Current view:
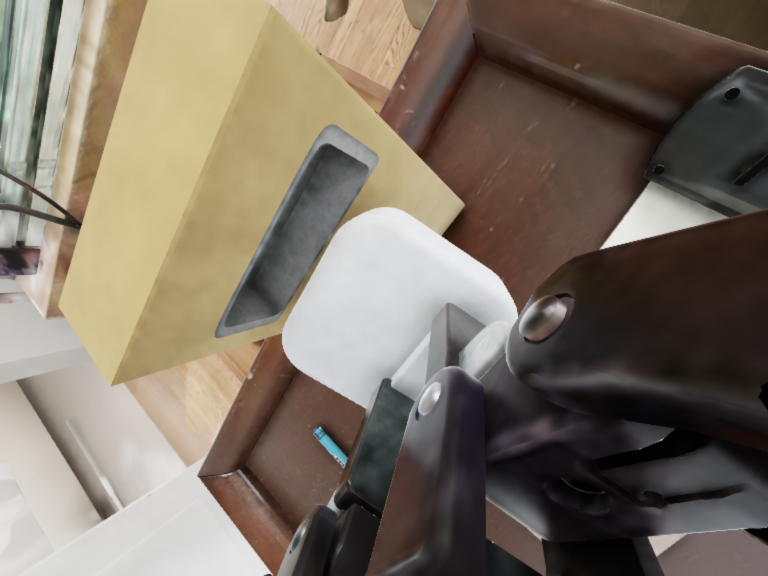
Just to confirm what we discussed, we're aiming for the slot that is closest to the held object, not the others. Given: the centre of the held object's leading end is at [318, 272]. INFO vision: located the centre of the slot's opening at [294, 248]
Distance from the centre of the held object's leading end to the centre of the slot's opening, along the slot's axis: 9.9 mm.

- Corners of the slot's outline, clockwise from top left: [322, 137], [371, 168], [278, 315], [216, 330]
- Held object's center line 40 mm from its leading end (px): [422, 341]
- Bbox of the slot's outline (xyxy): [216, 137, 371, 330]
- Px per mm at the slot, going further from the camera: 1.8
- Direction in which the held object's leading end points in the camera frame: [-0.83, -0.56, -0.05]
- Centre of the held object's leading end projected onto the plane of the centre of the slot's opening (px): [298, 253]

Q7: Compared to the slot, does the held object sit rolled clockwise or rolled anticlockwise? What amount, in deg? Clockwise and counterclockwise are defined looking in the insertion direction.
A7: Anticlockwise, 2°

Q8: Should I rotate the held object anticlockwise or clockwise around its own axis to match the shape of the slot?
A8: Clockwise

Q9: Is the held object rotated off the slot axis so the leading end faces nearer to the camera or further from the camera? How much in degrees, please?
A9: Nearer, 16°

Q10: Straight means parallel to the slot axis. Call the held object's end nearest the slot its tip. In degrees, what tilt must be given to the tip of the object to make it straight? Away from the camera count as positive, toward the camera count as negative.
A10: +16°

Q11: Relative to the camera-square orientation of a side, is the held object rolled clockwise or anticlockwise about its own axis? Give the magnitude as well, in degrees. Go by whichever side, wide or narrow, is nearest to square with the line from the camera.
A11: Anticlockwise, 26°

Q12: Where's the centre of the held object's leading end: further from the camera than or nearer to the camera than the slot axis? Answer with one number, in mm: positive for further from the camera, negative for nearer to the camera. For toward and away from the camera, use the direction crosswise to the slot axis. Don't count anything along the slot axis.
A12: +4

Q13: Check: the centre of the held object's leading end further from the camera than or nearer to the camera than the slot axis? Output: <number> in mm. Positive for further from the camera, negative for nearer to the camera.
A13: +4

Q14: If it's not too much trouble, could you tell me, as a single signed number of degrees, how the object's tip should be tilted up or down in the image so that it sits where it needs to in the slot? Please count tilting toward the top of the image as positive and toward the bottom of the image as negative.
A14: +11°

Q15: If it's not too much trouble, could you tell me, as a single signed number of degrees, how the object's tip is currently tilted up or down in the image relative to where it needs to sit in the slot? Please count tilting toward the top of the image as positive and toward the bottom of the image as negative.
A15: -11°
